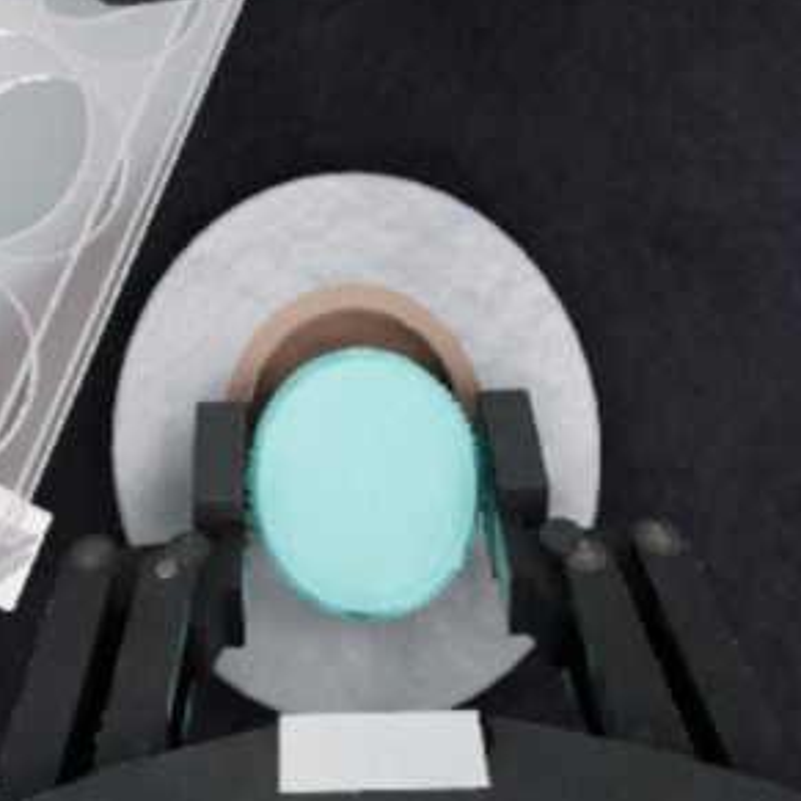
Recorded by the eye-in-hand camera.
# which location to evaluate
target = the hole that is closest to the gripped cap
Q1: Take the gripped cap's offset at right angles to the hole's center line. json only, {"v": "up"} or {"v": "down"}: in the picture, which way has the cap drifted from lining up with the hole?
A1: {"v": "down"}
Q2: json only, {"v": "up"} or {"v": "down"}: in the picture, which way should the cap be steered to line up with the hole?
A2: {"v": "up"}
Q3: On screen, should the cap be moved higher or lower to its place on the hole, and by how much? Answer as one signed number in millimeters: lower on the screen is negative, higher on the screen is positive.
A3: +5.7 mm
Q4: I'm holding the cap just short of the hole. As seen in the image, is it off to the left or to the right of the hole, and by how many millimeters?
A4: To the right, 0.9 mm
